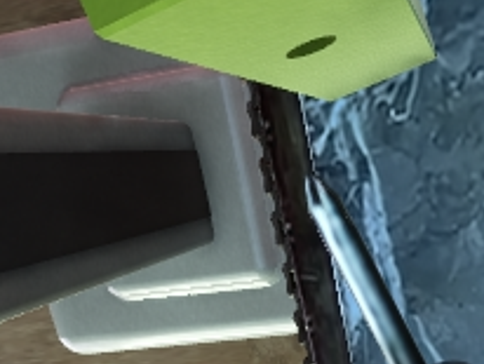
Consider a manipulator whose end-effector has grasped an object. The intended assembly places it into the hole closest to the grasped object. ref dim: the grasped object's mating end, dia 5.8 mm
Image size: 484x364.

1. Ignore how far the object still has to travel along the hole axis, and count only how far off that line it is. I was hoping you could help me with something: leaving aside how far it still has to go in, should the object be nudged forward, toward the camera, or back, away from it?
forward
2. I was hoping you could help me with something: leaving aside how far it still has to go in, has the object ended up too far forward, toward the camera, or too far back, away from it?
back
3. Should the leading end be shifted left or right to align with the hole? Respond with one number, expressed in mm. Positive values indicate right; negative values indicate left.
7.1
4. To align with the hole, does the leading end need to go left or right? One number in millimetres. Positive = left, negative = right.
-7.1
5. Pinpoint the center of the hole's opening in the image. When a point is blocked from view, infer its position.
[311, 47]
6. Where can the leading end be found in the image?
[308, 173]
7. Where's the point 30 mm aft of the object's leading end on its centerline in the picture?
[393, 335]
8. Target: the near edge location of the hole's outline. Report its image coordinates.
[310, 40]
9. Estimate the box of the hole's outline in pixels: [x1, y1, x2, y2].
[285, 35, 337, 58]
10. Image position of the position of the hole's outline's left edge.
[285, 56]
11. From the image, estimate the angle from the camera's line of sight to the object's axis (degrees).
86.5 deg
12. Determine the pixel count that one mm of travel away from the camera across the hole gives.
1.6
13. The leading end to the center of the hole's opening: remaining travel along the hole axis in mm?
16.6 mm
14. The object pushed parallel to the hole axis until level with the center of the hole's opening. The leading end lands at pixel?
[268, 67]
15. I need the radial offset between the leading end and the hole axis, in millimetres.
7.4 mm
